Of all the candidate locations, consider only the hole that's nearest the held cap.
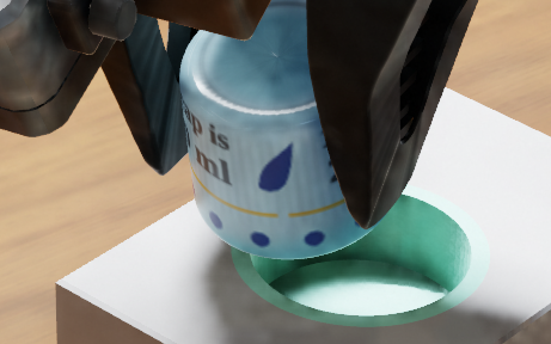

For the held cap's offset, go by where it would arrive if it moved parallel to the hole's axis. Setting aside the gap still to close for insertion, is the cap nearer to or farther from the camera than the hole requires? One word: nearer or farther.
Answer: farther

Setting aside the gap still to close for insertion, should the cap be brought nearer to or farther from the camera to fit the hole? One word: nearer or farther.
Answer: nearer

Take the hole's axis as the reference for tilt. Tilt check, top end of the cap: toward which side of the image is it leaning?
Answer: Left

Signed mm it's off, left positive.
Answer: 10.8 mm

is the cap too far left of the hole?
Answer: yes

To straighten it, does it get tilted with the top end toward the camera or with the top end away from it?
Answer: Top away
